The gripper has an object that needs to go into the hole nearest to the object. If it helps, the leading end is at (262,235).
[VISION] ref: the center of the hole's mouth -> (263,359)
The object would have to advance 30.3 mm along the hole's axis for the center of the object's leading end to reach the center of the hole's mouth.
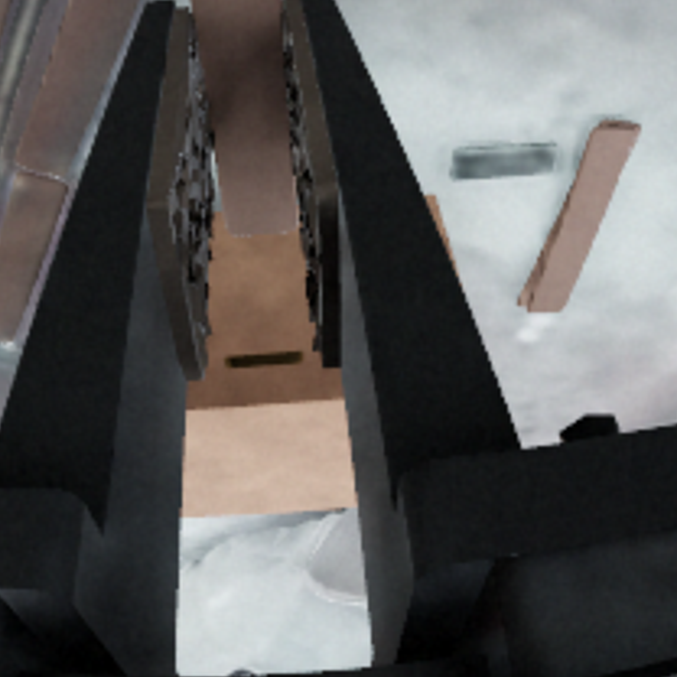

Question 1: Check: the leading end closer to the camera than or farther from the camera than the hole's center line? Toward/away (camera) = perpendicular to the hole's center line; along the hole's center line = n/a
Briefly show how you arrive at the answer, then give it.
Leading end at (262,235), hole at (263,359)
Gap along the axis ≈ 30.3 mm
Pushed straight in, it lands at (274,343)
Its miss has a component of 15.2 px farther from the camera
Scale that way ≈ 4.05 px/mm
Offset = 15.2 / 4.05 = 3.8 mm
Answer: Farther
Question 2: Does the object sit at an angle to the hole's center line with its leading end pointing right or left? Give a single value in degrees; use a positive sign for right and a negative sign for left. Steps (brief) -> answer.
Leading end at (262,235)
30 mm back along its center line: (246,86)
If it were straight, that would be at (245,87)
The difference has a component of 0.6 px right
At about 6.95 px/mm, that's 0.6 / 6.95 = 0.1 mm
Its rear end leans asin(0.1 / 30) = 0° that way
Answer: 0
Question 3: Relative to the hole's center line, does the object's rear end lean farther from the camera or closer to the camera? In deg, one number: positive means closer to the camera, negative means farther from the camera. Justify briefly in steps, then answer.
If it were straight, the object would be seen about 45° from end-on
It's seen about 46° from end-on
Its rear end leans 46 - 45 = 1° farther from the camera, so its leading end points closer to the camera
Answer: -1
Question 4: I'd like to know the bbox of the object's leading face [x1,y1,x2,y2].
[228, 230, 297, 239]
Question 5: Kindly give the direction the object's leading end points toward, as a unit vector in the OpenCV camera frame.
[0.11, 0.71, 0.69]
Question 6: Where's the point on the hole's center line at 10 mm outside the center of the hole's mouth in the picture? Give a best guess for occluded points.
(260,328)
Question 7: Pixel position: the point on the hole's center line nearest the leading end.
(250,252)
